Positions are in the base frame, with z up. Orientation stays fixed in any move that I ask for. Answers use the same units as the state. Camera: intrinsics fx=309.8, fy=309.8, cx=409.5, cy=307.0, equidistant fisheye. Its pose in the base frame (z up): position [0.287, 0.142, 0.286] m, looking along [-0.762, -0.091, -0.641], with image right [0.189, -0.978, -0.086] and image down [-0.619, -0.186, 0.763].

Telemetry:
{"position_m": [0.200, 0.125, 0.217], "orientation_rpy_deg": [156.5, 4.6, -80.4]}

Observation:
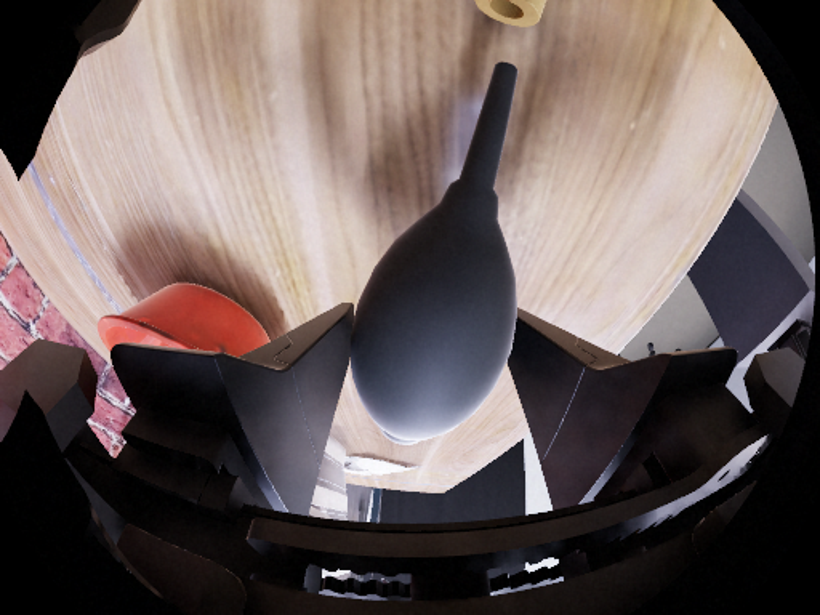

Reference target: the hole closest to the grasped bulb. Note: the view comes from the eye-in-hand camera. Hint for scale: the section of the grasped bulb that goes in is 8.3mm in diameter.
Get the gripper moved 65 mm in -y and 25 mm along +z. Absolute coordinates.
[0.200, 0.060, 0.242]

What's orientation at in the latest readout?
[156.5, 4.6, -80.4]
